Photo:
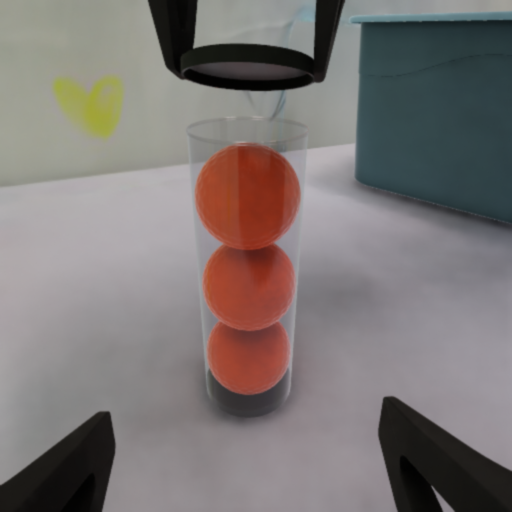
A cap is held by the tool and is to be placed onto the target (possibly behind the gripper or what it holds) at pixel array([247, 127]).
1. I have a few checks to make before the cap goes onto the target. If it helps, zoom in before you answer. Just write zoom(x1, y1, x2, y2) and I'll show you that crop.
zoom(110, 0, 370, 260)
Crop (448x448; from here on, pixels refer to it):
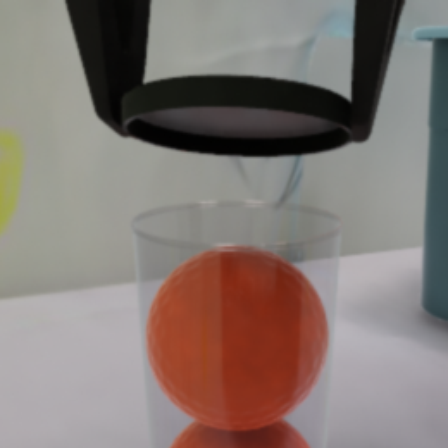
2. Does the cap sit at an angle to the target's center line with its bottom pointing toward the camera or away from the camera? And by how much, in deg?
toward, 16°
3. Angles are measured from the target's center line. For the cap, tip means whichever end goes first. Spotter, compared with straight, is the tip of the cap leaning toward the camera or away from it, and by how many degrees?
Toward the camera, 16°
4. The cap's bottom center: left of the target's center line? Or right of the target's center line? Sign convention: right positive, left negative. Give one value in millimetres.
0.4
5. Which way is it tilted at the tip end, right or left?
left
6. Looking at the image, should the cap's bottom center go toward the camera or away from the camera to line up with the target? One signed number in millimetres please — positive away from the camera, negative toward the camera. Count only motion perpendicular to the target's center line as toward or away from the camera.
0.5
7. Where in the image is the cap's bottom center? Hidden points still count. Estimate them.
(238, 136)
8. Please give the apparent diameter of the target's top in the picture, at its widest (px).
214 px
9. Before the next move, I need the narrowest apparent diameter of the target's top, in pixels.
44 px
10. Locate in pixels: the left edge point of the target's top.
(130, 219)
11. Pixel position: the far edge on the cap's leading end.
(237, 156)
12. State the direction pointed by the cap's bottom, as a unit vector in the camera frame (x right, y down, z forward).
[-0.04, 0.97, 0.23]
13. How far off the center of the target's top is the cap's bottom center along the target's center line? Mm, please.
16.7 mm
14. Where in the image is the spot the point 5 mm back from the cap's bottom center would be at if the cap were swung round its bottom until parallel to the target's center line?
(238, 108)
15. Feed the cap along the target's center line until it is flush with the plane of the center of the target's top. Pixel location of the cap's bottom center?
(239, 219)
